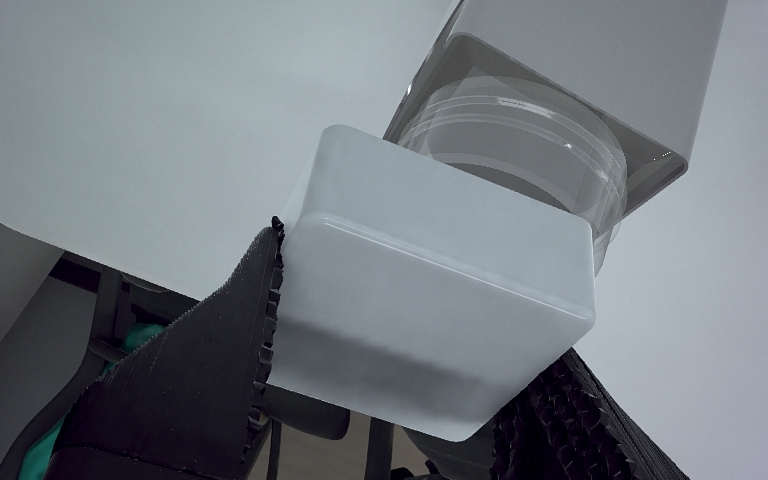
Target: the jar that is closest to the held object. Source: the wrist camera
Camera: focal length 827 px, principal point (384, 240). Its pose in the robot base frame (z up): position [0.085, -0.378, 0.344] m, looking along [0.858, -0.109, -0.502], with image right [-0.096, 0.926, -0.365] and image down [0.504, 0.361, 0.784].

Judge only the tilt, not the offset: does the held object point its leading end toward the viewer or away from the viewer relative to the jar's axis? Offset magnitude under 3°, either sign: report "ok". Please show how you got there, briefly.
If it were straight, the held object would be seen about 60° from end-on
It's seen about 50° from end-on
Its rear end leans 60 - 50 = 10° toward the viewer, so its leading end points away from the viewer
Final answer: away
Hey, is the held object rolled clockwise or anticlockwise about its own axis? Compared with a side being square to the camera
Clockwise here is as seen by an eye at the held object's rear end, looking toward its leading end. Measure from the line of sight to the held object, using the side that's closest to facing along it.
clockwise
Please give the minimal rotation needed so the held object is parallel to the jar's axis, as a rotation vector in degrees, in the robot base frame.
[13, 10, 0]
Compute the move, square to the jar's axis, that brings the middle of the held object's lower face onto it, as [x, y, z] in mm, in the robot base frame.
[-1.9, 14.2, 0.0]
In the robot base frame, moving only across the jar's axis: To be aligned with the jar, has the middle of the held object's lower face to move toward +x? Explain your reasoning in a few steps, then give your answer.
Move to the right ≈ 14.1 mm, along [0.04, 1.00, 0.00]
Move away from the viewer ≈ -2.5 mm, along [1.00, -0.04, 0.00]
x: 14.1 × 0.04 + -2.5 × 1.0 = -1.9 mm
Final answer: no
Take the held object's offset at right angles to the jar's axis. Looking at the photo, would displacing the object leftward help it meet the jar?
No
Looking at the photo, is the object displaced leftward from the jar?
Yes
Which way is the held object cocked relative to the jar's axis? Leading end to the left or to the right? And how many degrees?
13° left
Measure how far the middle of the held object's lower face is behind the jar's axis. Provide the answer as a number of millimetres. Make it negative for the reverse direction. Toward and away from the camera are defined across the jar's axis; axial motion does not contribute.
2.5
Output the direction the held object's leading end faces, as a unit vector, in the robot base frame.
[0.17, -0.23, -0.96]
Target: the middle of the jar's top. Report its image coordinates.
(487, 232)
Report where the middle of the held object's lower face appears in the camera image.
(408, 257)
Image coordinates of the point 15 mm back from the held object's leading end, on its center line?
(401, 311)
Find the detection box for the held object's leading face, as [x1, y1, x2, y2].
[246, 116, 600, 361]
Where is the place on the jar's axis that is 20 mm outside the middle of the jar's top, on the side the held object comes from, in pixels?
(459, 305)
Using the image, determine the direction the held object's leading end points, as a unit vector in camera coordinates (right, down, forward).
[0.12, -0.75, 0.66]
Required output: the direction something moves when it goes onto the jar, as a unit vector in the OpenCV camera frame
[0.36, -0.78, 0.50]
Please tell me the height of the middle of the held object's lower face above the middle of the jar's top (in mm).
12.5
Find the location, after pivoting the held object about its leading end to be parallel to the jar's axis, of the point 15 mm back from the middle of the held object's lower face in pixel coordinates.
(384, 313)
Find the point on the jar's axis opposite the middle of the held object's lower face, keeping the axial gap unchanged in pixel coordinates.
(470, 276)
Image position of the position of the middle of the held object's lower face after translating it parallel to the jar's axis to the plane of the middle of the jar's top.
(427, 214)
